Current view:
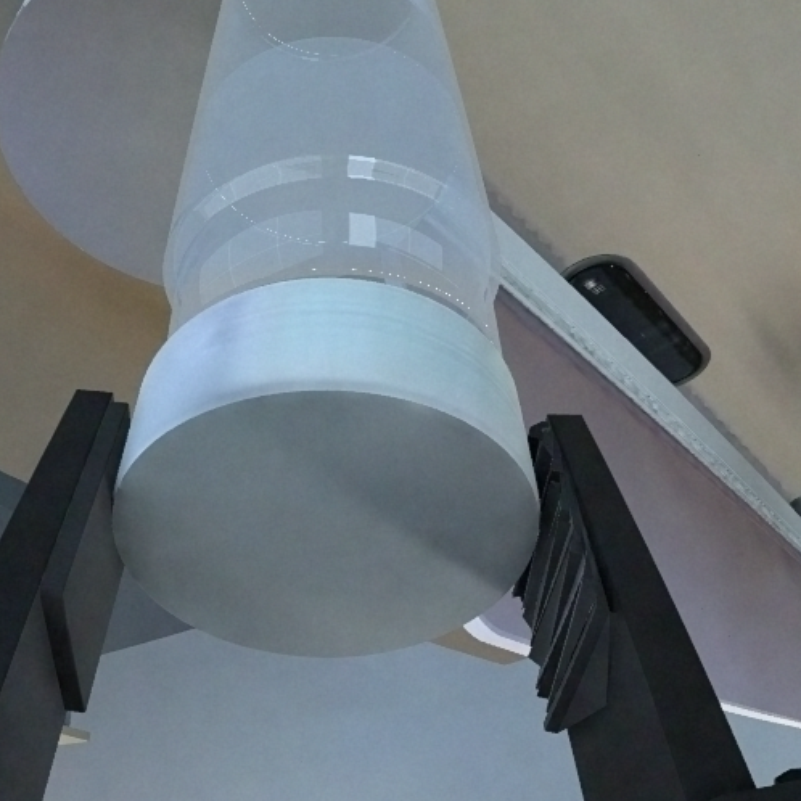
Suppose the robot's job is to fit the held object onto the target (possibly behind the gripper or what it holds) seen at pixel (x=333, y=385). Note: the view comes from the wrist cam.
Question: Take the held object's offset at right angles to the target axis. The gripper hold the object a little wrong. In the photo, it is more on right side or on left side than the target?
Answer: Left side
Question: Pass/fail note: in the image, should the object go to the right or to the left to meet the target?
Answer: To the right
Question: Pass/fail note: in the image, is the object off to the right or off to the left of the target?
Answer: Off to the left
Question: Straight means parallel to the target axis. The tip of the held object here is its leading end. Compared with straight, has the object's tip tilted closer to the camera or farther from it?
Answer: Farther from the camera.
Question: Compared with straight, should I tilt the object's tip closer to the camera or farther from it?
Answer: Closer to the camera.
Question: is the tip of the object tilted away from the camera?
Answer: yes
